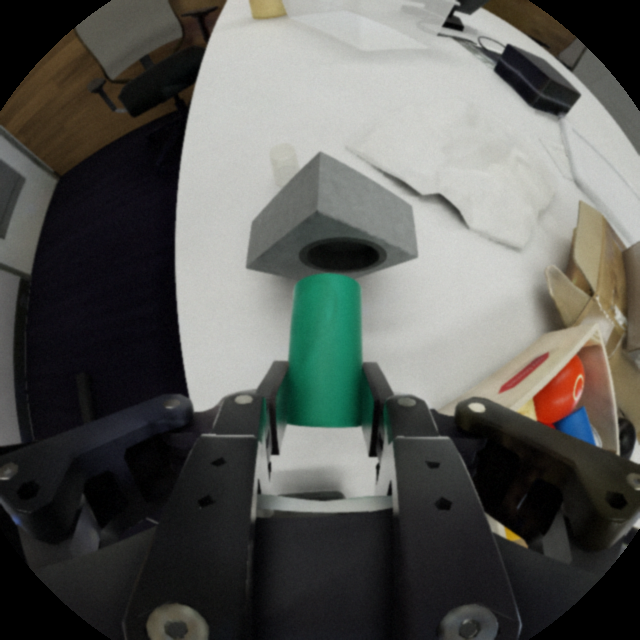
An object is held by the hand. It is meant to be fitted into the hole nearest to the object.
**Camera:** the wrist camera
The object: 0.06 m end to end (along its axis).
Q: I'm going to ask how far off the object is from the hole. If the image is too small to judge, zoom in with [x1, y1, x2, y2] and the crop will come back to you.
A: [190, 180, 480, 470]
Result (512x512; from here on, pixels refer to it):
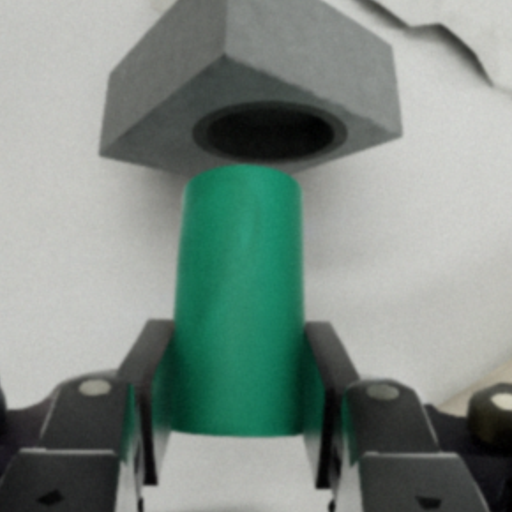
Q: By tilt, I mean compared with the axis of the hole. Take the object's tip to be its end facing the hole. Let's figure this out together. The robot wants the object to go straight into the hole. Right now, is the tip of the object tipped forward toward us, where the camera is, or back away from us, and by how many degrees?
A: Back away from us, 10 degrees.
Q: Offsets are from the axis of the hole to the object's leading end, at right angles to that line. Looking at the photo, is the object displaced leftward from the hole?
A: Yes
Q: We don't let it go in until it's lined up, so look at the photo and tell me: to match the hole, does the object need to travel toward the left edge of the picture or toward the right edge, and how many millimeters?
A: Toward the right edge, 6.9 mm
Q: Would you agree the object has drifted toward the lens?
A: Yes
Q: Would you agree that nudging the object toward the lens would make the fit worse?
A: Yes
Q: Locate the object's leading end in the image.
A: [243, 192]
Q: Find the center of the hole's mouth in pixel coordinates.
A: [269, 137]
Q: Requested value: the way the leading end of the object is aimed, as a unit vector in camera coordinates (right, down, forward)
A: [0.03, -0.94, 0.35]
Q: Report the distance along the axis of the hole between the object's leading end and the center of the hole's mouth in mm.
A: 18.5 mm
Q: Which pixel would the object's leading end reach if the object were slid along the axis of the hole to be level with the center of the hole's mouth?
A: [244, 128]
